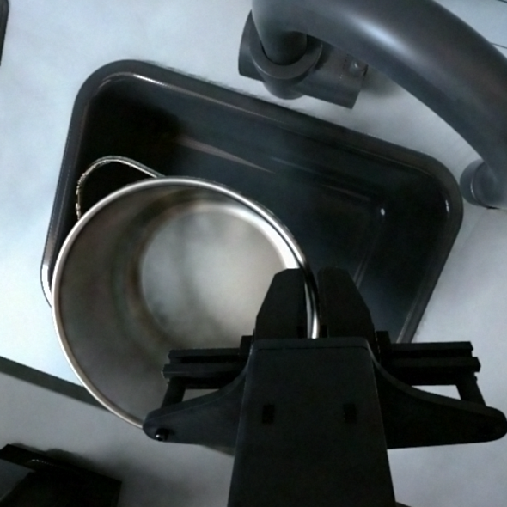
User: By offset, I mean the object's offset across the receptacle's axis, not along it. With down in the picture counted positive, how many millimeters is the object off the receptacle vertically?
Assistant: 13.7 mm
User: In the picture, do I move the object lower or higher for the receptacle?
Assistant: Move it higher in the picture.
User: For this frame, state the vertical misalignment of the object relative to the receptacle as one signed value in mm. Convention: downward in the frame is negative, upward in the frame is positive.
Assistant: -13.7 mm
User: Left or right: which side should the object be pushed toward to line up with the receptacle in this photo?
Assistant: right
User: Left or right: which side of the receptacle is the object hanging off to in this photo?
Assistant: left
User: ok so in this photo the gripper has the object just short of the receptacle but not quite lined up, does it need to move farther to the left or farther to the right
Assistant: farther to the right
